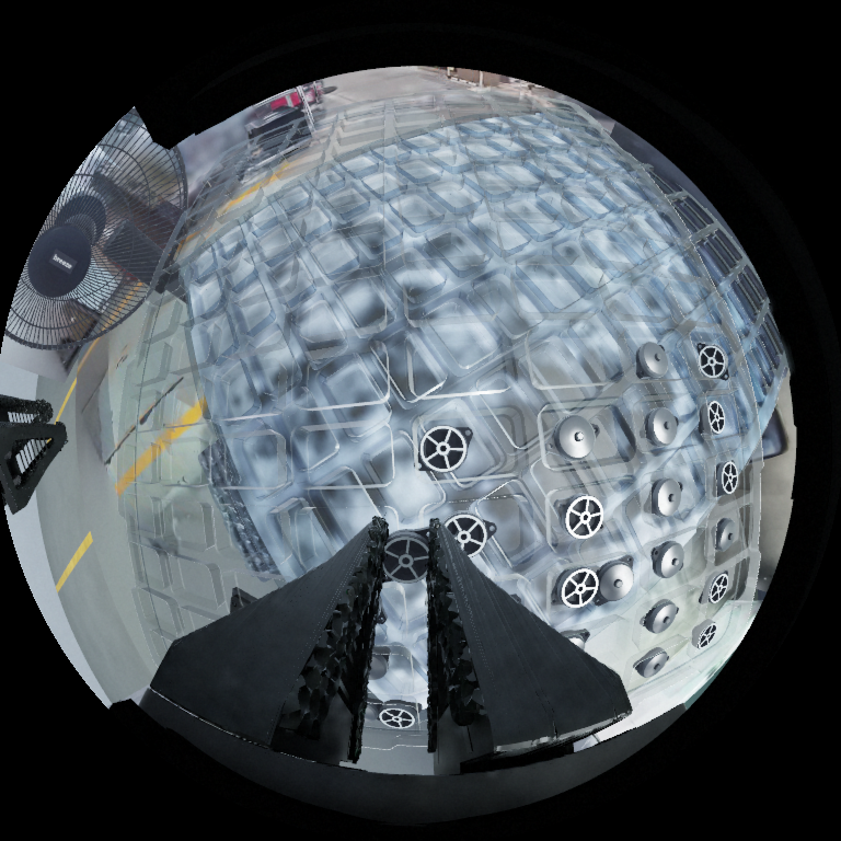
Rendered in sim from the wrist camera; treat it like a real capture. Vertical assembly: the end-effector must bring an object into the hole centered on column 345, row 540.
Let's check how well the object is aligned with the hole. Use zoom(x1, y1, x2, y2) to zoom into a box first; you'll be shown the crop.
zoom(130, 330, 560, 760)
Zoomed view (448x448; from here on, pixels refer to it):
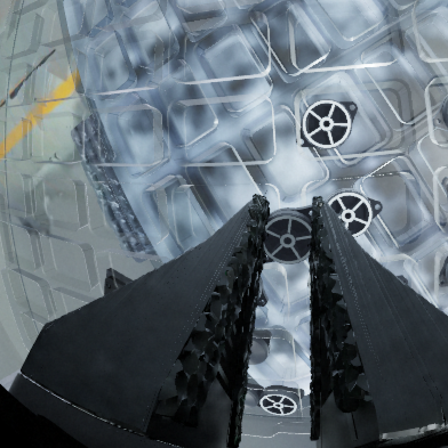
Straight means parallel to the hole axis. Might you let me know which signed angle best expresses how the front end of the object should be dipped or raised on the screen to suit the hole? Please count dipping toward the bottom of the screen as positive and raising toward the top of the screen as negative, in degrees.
+5°
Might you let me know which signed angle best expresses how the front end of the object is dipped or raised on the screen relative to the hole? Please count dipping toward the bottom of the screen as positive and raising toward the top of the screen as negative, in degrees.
-5°
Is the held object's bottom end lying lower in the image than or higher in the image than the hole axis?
lower
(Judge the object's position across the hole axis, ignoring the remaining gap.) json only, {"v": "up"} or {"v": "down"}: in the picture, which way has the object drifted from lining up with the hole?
{"v": "down"}
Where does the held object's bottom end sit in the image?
(288, 233)
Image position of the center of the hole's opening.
(224, 219)
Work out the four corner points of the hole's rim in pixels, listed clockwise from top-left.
(171, 184), (277, 182), (283, 253), (178, 248)
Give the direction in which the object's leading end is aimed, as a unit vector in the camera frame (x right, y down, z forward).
[0.01, 0.08, 1.00]
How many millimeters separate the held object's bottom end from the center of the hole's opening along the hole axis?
5.1 mm
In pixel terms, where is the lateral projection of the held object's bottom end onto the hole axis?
(219, 222)
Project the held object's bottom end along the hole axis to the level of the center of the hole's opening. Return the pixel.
(290, 229)
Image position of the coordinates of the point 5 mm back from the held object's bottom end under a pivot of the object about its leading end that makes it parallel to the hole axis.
(286, 237)
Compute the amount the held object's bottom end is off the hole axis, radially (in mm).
24.9
